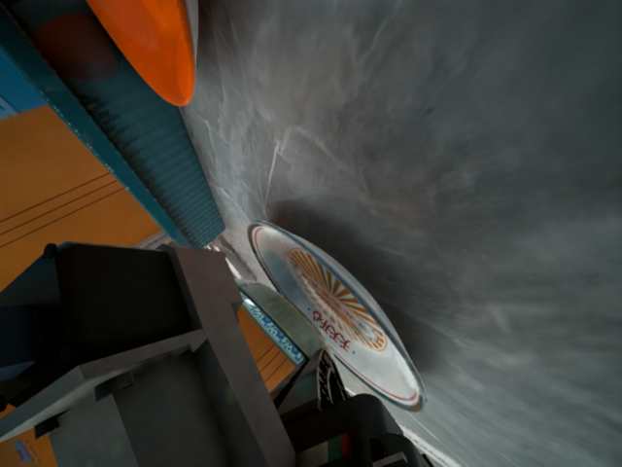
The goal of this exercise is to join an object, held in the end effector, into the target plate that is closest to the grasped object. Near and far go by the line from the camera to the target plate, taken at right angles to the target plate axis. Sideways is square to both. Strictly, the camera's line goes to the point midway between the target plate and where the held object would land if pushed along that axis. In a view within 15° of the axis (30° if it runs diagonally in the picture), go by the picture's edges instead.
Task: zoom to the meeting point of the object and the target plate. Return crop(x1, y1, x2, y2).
crop(100, 107, 460, 467)
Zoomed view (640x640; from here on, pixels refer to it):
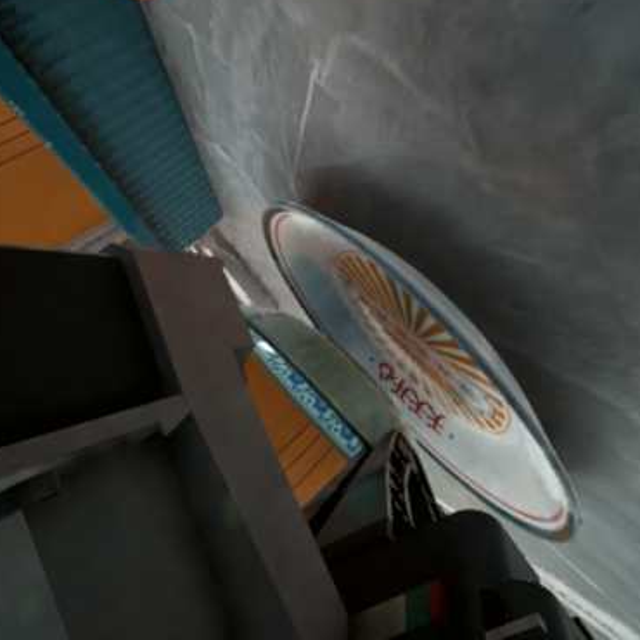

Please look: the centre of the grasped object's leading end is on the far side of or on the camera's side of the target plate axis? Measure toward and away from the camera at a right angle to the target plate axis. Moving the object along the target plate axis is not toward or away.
Far side

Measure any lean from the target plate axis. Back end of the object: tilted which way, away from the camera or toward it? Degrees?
Toward the camera, 2°

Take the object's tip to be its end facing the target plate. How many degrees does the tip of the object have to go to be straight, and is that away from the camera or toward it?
2°, toward the camera
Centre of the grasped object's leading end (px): (351, 378)
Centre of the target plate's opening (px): (385, 368)
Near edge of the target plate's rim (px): (437, 324)
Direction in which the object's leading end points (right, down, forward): [0.67, -0.60, 0.45]
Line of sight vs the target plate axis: 78°
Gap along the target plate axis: 9.6 mm
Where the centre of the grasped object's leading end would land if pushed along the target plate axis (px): (365, 365)
